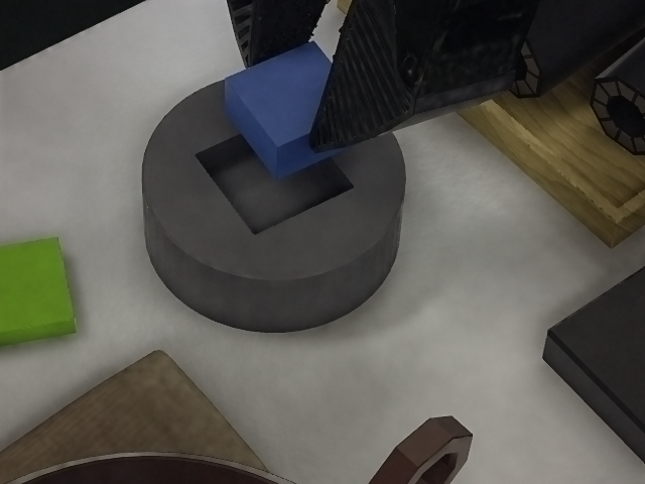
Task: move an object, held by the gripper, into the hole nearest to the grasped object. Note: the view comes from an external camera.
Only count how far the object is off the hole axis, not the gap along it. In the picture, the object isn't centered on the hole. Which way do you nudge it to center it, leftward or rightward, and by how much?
Leftward, 4.4 mm

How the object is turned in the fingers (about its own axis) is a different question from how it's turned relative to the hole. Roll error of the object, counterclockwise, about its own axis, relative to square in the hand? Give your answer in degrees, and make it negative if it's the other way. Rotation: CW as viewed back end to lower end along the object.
-0.7

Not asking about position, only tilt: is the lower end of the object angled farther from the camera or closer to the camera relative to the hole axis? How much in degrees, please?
1.1° closer

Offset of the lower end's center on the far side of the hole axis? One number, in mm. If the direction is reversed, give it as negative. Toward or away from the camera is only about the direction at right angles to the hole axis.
10.9

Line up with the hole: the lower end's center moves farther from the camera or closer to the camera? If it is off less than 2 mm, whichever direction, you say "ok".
closer

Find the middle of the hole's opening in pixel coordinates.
(274, 170)

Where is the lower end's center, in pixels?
(294, 126)

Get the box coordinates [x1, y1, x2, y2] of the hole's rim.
[194, 109, 354, 235]

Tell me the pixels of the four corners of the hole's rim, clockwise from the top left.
(194, 154), (293, 109), (354, 187), (254, 235)

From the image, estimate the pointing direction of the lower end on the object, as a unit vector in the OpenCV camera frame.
[-0.03, 0.61, 0.79]

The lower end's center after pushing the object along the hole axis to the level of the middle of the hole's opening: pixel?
(294, 135)

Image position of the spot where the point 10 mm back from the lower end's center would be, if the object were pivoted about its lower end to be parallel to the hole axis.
(295, 98)
